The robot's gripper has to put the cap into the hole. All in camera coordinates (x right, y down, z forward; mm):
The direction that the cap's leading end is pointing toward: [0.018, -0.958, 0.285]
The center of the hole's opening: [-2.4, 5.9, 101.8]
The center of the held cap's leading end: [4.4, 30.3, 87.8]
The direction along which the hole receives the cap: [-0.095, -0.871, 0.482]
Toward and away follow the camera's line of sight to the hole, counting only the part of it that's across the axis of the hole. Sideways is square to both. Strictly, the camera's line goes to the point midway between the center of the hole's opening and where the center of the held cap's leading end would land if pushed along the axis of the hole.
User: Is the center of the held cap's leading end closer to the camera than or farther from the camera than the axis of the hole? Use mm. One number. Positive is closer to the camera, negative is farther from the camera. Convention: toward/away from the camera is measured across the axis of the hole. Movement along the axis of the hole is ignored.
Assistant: 0.3
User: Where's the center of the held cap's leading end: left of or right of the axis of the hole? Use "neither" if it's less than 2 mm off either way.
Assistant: right
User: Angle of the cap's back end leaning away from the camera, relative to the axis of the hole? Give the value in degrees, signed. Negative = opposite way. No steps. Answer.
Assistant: 12
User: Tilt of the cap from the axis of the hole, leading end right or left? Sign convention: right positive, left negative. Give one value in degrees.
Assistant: 7
